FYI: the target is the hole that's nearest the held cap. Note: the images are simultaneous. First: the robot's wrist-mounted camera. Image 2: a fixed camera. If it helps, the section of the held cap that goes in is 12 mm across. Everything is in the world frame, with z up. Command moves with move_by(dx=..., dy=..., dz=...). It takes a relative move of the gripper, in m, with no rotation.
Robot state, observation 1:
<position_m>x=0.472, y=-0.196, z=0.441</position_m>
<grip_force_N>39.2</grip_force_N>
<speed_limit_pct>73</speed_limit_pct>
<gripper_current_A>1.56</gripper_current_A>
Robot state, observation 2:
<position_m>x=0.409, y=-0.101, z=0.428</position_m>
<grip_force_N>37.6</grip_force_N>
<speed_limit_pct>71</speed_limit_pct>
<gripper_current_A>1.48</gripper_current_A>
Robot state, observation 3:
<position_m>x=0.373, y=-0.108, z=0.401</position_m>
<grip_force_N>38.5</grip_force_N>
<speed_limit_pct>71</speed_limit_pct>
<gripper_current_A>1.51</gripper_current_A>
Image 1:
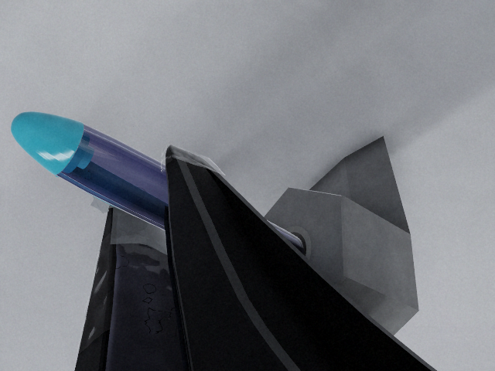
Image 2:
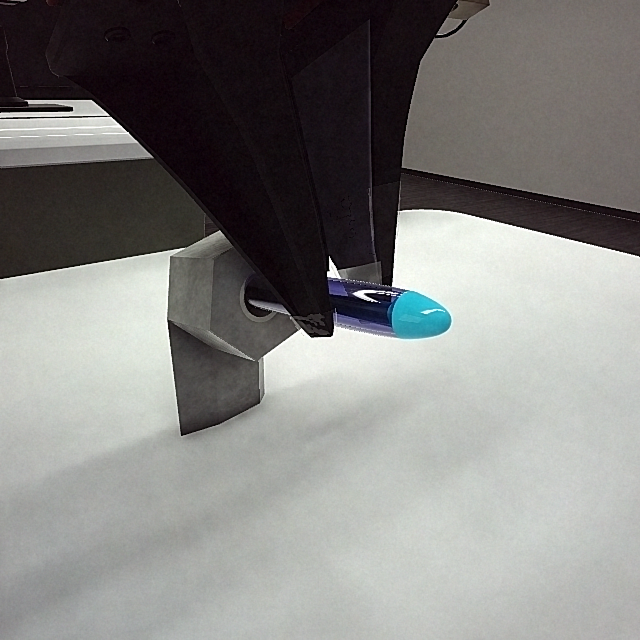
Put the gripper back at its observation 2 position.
move_by(dx=0.036, dy=0.007, dz=0.027)

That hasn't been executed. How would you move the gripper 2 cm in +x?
move_by(dx=0.020, dy=0.000, dz=0.000)
